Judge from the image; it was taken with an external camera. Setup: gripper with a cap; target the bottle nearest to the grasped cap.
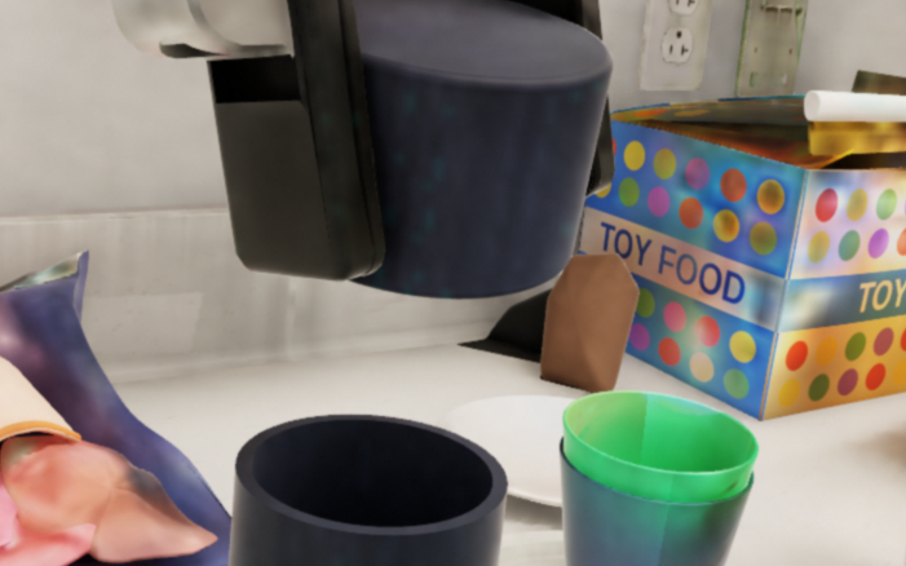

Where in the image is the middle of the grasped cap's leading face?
[416, 225]

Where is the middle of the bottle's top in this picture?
[372, 468]

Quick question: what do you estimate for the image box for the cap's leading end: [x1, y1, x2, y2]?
[259, 164, 572, 302]

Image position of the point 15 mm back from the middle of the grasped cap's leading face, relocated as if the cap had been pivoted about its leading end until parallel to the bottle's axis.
[427, 116]

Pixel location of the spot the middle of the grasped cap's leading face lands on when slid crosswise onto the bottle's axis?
[393, 237]

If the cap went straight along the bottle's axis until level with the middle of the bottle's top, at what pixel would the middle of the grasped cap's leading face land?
[395, 446]

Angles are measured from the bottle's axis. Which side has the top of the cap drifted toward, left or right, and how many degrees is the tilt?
Right, 3°

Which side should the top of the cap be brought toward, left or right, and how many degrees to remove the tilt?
Left, 3°

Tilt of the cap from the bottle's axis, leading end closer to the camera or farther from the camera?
farther

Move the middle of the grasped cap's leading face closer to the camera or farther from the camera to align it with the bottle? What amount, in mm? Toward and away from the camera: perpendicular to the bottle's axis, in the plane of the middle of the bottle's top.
8 mm closer

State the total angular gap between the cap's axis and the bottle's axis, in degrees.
11
